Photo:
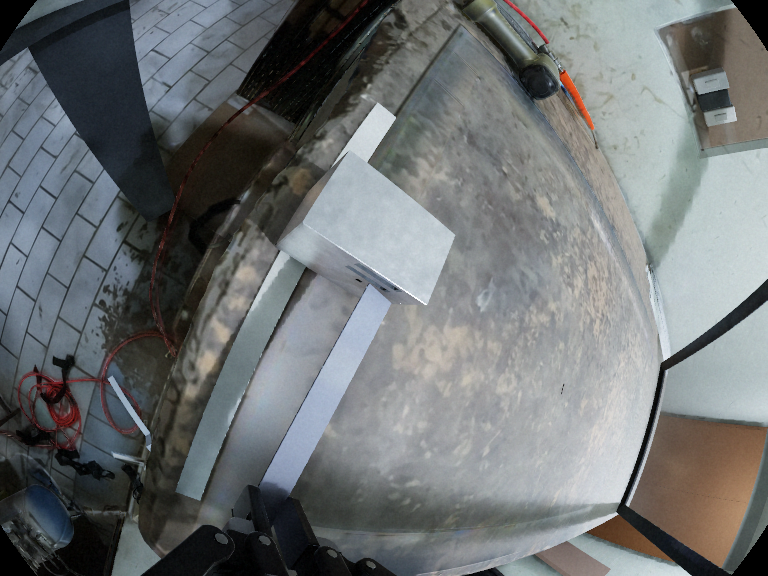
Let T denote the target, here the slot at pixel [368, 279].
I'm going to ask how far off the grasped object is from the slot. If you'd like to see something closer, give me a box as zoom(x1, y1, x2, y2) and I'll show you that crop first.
zoom(280, 240, 500, 460)
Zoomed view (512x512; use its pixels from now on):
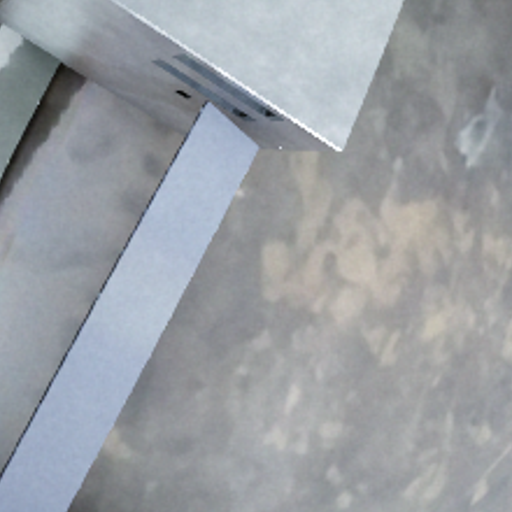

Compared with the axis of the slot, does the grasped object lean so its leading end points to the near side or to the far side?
far side

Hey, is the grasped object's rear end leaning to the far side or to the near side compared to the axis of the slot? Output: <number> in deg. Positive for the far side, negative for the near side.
-5

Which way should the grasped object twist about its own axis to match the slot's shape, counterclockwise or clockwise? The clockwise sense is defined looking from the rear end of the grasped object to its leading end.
counterclockwise

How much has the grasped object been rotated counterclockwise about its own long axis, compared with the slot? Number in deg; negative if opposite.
-12

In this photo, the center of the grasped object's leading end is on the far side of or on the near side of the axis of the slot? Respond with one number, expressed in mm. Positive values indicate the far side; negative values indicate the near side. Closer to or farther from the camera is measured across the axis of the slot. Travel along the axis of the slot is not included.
5.5

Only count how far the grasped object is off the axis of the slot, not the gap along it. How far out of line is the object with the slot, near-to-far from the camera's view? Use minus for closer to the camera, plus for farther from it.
+5.5 mm

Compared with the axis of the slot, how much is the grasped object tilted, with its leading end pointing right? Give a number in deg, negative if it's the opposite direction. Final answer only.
3

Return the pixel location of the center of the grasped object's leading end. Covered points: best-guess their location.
(233, 124)

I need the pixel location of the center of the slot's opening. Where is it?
(205, 91)

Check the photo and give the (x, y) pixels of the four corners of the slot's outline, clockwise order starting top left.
(159, 66), (168, 64), (250, 116), (239, 117)

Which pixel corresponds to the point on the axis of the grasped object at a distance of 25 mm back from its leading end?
(183, 217)

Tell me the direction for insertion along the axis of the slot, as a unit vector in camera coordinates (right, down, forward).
[0.41, -0.87, 0.27]

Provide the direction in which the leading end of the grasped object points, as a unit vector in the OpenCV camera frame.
[0.44, -0.82, 0.35]

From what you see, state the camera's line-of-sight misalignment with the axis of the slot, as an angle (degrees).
74

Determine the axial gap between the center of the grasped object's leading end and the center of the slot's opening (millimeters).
2.7

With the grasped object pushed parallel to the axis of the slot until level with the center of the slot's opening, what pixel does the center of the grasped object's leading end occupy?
(238, 114)

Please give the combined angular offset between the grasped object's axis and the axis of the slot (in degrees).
6
